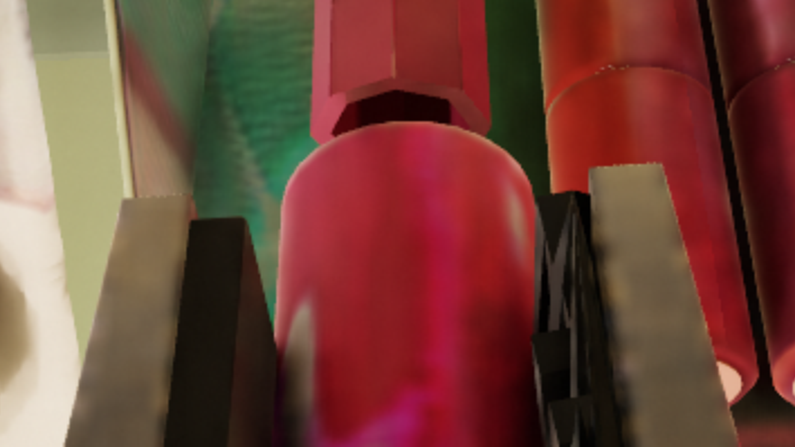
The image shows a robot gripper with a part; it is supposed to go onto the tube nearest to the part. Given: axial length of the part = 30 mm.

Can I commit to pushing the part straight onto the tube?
Not yet. Swing the part's rear end 12 degrees further from the camera, pivoting on its leading end. Move the part 2.1 mm further from the camera. Then slide it straight on.
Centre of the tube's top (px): (399,130)
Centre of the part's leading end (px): (407,207)
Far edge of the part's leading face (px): (408,289)
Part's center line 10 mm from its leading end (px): (411,325)
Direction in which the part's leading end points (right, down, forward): [0.00, -0.65, 0.76]
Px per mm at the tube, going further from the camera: 7.8
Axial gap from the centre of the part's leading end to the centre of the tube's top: 7.7 mm
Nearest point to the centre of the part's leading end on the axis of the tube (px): (400,223)
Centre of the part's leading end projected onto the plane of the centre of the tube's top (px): (406,113)
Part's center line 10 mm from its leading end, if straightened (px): (409,343)
